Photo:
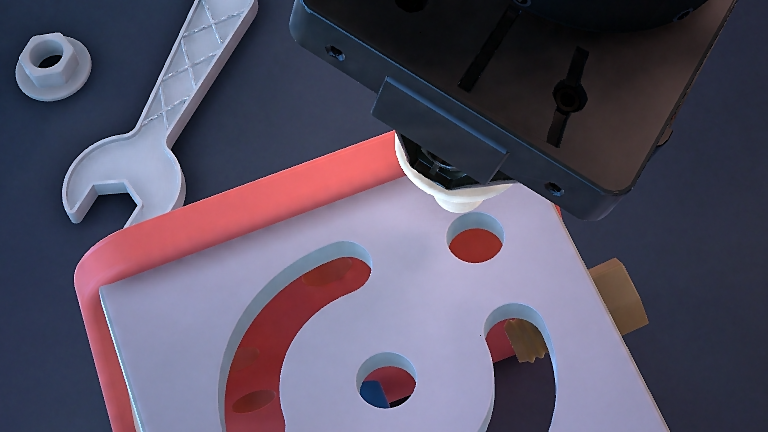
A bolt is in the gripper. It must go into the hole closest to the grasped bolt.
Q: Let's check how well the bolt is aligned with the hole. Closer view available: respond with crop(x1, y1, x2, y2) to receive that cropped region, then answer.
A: crop(360, 160, 500, 300)
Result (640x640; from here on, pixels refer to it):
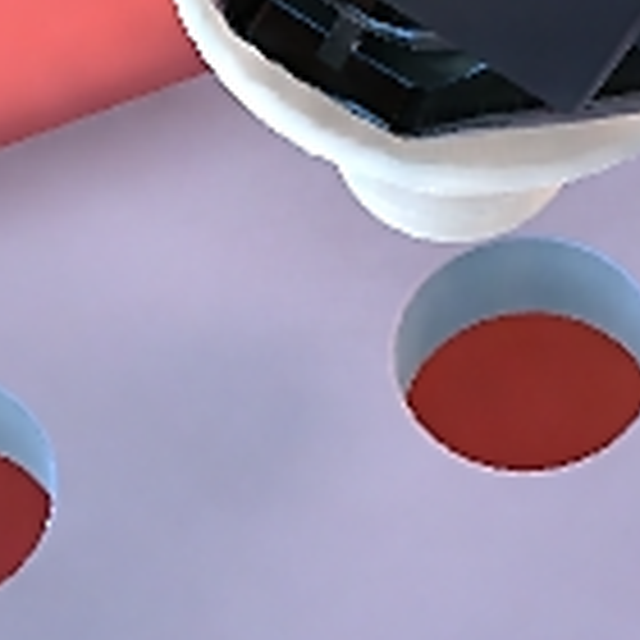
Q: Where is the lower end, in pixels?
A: [451, 151]
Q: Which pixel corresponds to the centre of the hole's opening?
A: [526, 353]
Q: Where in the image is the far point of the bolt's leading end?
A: [443, 51]
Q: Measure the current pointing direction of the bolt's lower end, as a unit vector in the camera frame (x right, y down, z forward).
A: [0.00, 0.46, 0.89]
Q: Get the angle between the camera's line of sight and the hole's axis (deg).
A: 28
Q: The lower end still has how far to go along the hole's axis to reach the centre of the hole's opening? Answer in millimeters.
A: 18.2 mm
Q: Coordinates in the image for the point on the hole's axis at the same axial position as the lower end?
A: [516, 200]
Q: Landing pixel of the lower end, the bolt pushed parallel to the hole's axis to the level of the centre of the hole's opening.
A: [464, 304]
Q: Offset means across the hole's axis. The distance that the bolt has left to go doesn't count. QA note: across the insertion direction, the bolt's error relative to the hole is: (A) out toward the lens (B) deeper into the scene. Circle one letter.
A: B
